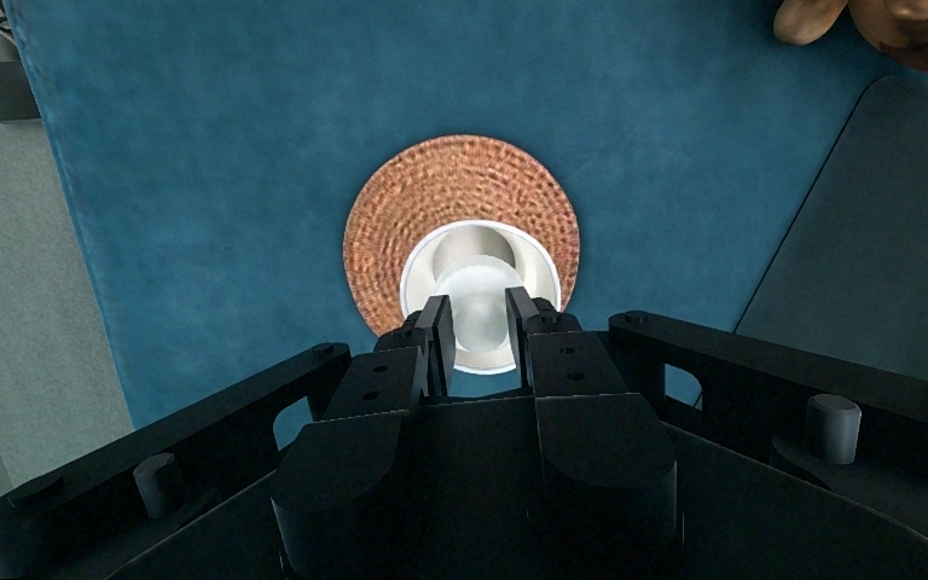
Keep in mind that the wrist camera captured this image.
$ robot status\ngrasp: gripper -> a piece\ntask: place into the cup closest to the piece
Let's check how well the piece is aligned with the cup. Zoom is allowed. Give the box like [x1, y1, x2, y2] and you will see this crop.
[320, 170, 600, 450]
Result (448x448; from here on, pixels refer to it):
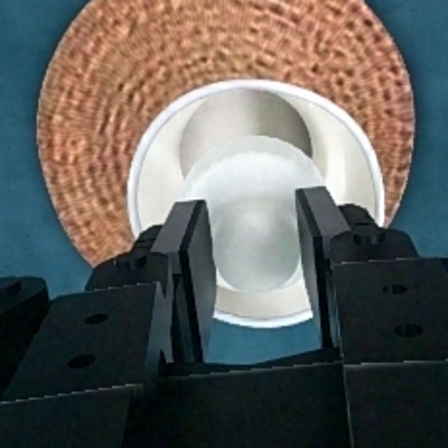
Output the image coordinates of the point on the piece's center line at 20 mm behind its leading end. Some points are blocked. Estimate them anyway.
(255, 239)
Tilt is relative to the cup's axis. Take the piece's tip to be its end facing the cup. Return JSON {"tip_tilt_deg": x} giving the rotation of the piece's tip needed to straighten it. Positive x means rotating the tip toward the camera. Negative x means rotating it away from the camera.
{"tip_tilt_deg": -6}
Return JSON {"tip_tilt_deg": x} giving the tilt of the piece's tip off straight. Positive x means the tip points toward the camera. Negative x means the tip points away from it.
{"tip_tilt_deg": 6}
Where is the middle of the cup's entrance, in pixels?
(255, 210)
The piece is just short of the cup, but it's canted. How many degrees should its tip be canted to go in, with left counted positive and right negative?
+4°
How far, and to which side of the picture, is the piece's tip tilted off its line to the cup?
4° to the right
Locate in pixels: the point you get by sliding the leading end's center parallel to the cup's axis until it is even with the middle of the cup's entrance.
(251, 195)
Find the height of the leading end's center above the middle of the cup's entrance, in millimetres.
11.5
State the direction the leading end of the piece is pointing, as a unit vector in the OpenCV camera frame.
[0.01, -0.37, 0.93]
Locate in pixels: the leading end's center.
(253, 206)
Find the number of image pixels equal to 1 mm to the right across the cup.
3.6
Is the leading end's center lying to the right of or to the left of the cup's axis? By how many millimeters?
0.3 mm left
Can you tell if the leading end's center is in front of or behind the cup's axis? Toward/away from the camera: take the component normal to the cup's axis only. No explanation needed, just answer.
In front
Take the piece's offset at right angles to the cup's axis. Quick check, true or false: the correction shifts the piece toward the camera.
False
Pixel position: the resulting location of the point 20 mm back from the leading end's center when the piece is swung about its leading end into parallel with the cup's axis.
(259, 229)
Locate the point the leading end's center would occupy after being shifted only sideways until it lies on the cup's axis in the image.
(258, 222)
